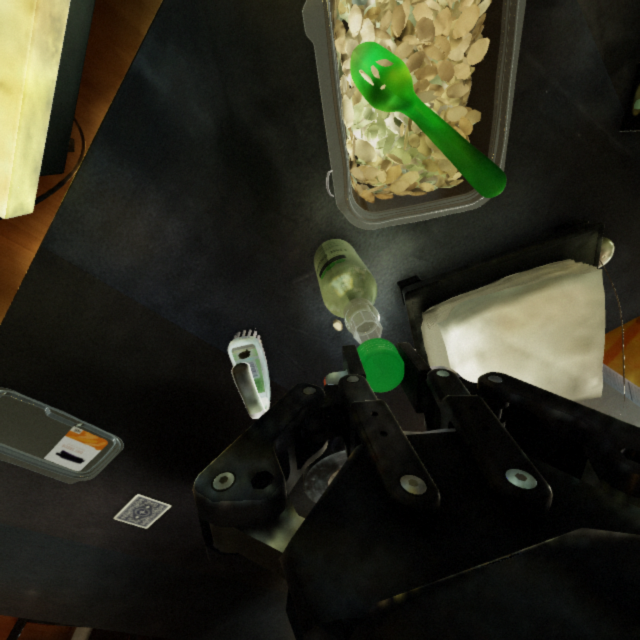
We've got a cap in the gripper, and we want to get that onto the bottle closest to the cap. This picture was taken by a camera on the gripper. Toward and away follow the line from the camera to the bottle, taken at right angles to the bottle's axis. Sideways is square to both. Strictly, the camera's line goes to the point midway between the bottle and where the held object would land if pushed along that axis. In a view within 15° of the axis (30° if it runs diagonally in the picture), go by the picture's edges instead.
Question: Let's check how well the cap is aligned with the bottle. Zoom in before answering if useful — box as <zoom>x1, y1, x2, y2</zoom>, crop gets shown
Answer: <zoom>310, 280, 440, 410</zoom>
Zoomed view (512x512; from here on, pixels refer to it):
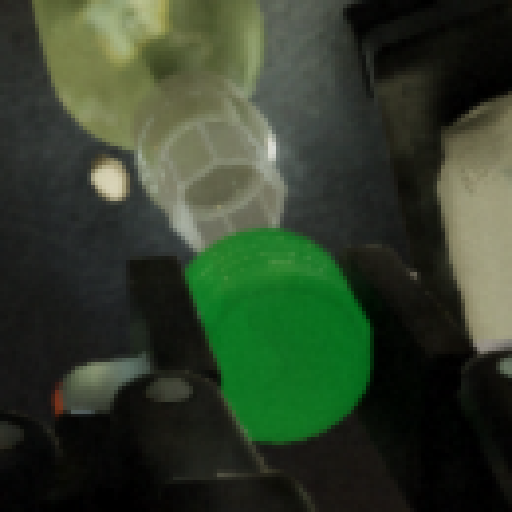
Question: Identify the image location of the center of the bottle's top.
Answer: (228, 207)
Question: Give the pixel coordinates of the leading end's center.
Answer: (257, 305)
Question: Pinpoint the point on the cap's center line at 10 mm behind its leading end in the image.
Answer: (270, 336)
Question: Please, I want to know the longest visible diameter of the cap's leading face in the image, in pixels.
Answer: 174 px
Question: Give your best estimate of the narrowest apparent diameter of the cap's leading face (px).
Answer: 155 px
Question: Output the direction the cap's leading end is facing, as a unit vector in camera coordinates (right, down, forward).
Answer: [-0.01, -0.31, 0.95]
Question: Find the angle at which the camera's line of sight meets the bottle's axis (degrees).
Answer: 35°
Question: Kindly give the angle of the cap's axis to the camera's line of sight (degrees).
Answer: 27°
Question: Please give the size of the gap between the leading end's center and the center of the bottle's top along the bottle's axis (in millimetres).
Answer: 31.7 mm
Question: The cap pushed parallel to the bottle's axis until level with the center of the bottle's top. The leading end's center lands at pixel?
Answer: (208, 193)
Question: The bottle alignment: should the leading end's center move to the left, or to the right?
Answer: right
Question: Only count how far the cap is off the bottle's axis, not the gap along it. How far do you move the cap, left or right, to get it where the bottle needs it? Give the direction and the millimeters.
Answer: 2.2 mm right
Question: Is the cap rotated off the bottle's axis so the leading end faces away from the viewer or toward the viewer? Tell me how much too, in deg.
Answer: away, 12°
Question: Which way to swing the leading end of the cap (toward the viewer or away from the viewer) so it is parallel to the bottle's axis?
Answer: toward
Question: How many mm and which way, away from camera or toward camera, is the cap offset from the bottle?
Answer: 4.3 mm toward the camera.
